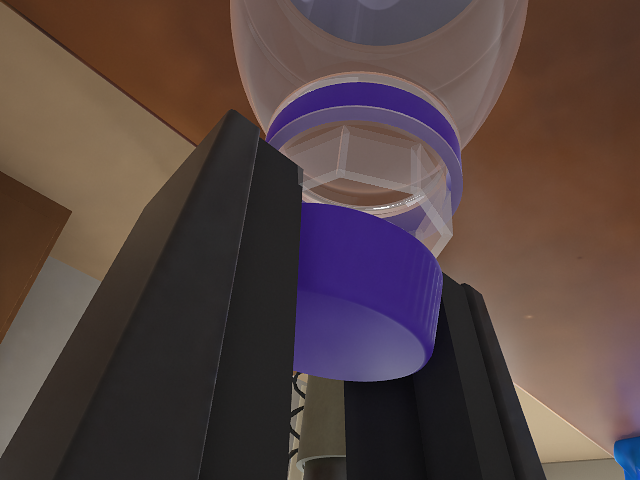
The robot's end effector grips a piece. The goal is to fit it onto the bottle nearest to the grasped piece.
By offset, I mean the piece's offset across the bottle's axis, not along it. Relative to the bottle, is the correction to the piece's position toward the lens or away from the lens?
Toward the lens
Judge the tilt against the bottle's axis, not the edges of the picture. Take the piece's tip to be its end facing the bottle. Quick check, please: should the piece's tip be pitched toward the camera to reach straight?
No
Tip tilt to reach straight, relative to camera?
3° away from the camera.
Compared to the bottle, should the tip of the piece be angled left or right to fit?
Left.
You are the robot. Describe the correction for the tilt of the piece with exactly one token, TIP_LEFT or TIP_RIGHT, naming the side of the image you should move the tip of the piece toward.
TIP_LEFT
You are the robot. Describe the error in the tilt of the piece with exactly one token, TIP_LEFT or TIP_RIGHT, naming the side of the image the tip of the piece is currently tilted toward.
TIP_RIGHT
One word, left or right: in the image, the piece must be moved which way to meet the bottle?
right
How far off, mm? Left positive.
2.6 mm
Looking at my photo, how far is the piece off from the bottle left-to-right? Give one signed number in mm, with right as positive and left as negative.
-2.6 mm
